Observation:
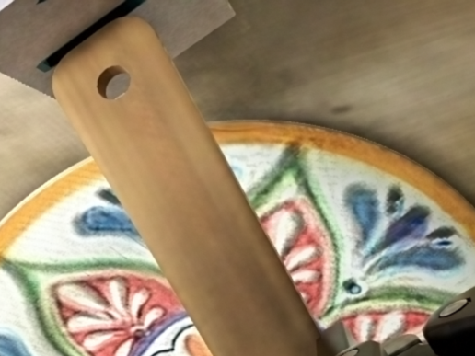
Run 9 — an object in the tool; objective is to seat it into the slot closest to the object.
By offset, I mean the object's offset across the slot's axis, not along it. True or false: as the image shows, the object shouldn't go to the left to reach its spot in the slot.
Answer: True

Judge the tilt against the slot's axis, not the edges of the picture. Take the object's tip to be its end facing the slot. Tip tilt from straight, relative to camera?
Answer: 7° away from the camera.

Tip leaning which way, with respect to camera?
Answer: Away from the camera.

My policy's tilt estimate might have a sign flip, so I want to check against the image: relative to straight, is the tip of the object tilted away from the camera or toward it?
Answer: The tip is tilted away from the camera.
